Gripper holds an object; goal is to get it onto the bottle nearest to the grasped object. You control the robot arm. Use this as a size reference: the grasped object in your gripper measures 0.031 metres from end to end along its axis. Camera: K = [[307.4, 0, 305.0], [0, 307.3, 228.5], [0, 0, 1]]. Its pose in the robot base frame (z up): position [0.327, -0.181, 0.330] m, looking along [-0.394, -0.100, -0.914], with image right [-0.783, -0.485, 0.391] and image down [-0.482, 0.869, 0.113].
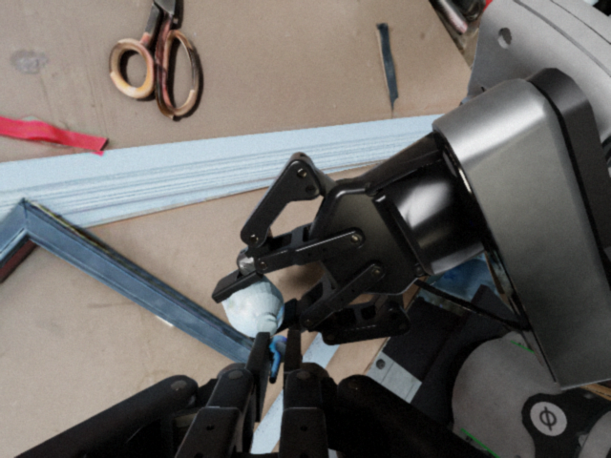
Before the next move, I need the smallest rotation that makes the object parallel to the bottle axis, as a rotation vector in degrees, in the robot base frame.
[8, -23, 0]
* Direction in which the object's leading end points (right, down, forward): [0.01, -0.03, 1.00]
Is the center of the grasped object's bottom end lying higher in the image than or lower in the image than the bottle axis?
Lower
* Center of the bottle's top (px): (269, 328)
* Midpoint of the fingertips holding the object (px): (278, 350)
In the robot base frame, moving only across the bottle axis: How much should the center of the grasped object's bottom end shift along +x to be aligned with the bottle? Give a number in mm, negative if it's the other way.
1
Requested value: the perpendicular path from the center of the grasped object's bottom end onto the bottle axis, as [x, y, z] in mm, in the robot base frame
[1.0, -2.2, 0.0]
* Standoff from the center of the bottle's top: 18 mm
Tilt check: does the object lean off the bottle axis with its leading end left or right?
Right
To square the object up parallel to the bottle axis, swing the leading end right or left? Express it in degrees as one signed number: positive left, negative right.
23.4
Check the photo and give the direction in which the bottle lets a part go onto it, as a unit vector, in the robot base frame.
[0.00, 0.00, -1.00]
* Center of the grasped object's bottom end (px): (278, 347)
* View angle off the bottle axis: 29.3°
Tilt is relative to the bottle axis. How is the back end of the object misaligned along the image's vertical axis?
Tilted up
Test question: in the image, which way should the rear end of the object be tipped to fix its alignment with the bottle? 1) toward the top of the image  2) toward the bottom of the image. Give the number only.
2
